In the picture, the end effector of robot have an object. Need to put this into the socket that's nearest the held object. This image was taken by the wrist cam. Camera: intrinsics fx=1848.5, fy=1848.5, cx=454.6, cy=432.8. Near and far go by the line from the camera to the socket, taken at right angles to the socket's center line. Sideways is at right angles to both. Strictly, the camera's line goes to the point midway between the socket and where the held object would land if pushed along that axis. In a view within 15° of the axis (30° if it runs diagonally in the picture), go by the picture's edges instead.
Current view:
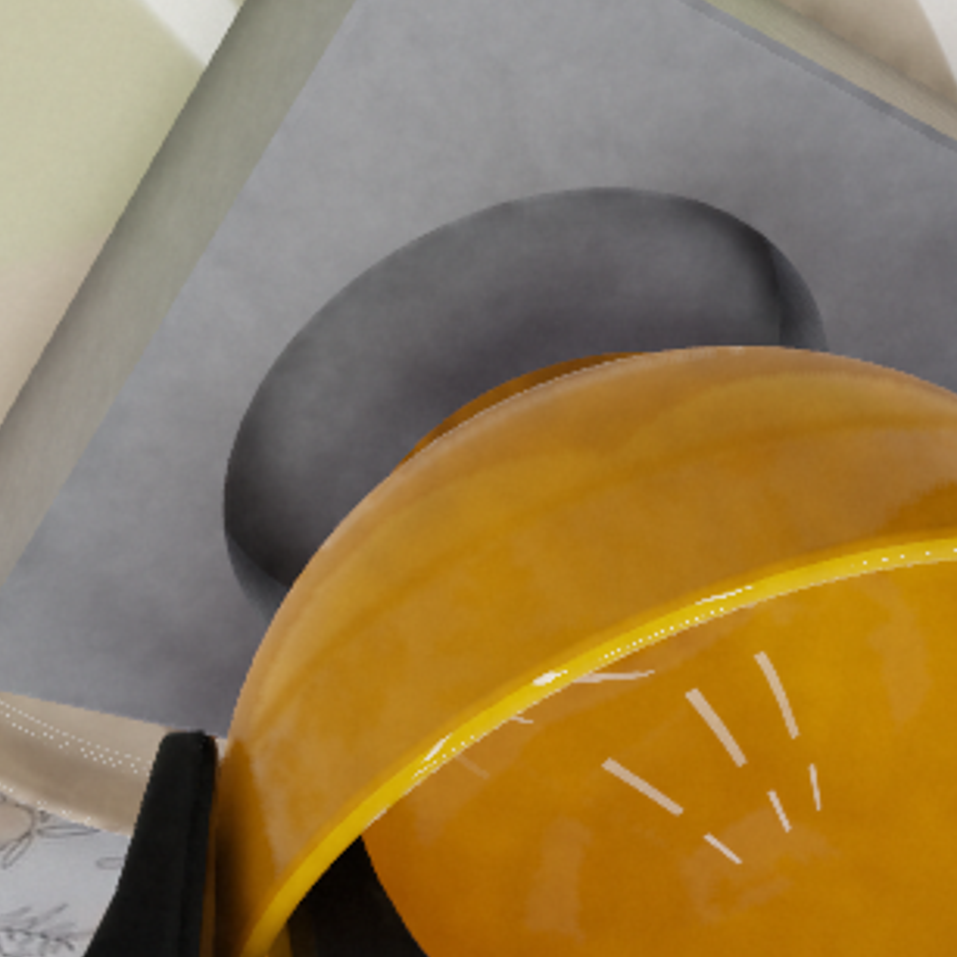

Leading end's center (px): [568, 512]
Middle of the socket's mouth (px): [537, 466]
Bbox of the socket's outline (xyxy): [223, 190, 828, 695]
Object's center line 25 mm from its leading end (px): [639, 667]
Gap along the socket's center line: 16.0 mm
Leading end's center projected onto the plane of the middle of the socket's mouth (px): [526, 434]
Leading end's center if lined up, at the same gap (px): [579, 544]

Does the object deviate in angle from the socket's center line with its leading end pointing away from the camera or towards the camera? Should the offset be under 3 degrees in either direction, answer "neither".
Towards

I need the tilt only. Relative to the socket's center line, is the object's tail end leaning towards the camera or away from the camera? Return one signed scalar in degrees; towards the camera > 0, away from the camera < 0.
-5

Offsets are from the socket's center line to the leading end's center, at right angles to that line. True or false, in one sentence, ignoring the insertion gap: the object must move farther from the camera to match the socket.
True, it must move farther from the camera.

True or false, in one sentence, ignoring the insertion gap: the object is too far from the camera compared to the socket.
False, it is not too far from the camera.

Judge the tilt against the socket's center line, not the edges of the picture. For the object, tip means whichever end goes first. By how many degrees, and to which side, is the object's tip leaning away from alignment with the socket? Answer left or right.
3 degrees, right

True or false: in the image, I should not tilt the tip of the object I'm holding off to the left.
False
